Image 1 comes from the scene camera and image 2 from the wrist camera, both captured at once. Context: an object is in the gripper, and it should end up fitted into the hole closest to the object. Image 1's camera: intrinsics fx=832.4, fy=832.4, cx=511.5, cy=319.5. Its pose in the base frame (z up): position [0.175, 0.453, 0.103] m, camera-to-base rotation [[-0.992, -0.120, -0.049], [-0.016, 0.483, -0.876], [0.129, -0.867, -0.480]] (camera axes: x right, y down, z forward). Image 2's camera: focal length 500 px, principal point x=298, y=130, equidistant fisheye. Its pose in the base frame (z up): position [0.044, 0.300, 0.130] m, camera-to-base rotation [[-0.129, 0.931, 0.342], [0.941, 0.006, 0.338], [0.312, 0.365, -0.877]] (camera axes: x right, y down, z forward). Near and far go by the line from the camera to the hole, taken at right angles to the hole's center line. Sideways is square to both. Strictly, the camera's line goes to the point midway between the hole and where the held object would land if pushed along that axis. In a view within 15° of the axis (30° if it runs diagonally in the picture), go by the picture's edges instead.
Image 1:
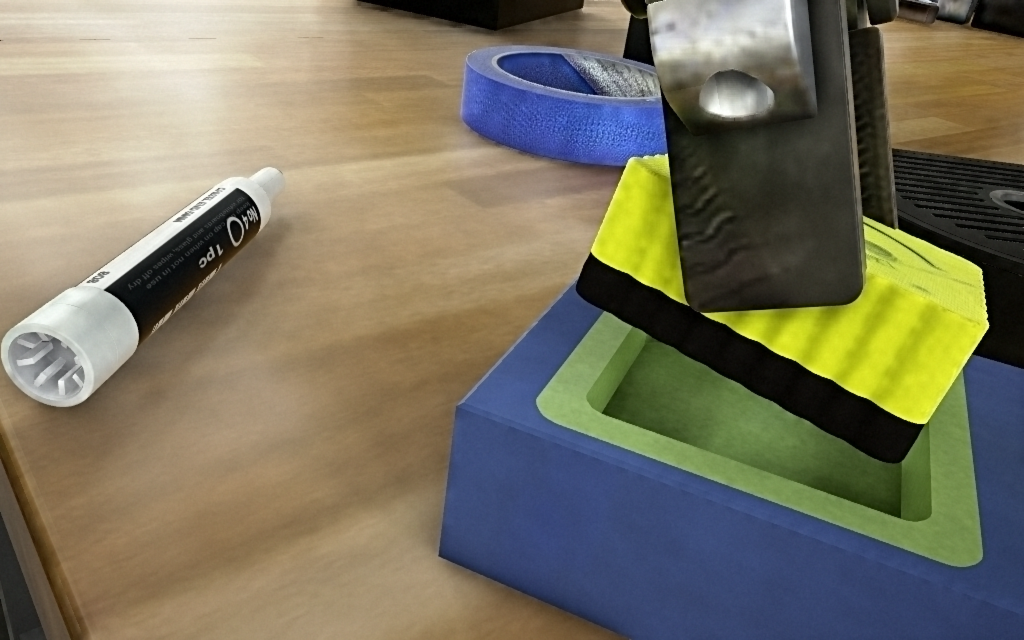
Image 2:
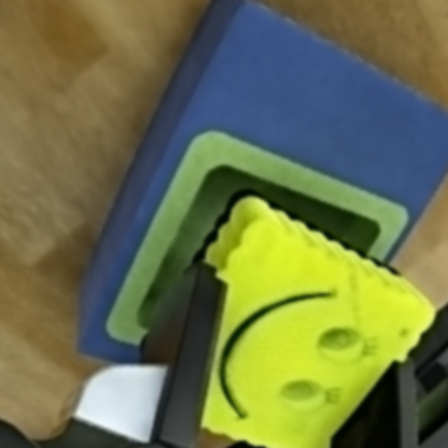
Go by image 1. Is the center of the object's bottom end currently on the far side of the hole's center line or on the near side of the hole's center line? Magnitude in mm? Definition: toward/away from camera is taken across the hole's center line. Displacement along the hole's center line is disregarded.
3.0 mm to the near side

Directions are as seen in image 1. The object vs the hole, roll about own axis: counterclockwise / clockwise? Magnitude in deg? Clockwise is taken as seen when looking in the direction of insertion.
7.2° clockwise

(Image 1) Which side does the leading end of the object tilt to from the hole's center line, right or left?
Left

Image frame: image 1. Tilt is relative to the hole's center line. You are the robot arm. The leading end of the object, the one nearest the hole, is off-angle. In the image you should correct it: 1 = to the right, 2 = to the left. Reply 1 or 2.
1

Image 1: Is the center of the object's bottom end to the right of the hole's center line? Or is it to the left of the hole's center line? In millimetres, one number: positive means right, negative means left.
-4.0

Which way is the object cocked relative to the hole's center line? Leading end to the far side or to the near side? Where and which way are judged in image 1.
Near side

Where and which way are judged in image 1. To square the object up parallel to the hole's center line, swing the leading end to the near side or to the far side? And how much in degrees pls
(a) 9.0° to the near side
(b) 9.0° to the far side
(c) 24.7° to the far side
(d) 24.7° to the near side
b

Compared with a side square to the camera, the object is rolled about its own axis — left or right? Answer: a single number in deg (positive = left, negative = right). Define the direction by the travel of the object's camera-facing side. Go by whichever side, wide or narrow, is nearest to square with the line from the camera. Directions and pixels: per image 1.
+4.6
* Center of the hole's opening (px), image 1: x=769, y=382
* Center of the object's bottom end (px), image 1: x=758, y=335
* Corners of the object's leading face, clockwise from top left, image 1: x=564, y=292, x=668, y=247, x=917, y=371, x=899, y=475
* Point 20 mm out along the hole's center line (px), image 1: x=804, y=277
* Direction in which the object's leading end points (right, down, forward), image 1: [-0.34, 0.86, 0.39]
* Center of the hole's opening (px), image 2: x=259, y=277
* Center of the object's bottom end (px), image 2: x=272, y=314
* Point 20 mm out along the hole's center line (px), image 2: x=282, y=330
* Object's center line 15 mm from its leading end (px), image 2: x=286, y=346
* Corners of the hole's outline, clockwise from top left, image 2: x=213, y=159, x=386, y=224, x=294, y=359, x=130, y=325
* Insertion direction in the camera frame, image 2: [-0.31, -0.36, 0.88]
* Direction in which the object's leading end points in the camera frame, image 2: [-0.26, -0.16, 0.95]
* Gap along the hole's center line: 9.2 mm
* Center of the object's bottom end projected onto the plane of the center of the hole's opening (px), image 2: x=262, y=291
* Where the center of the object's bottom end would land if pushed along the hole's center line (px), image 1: x=743, y=382
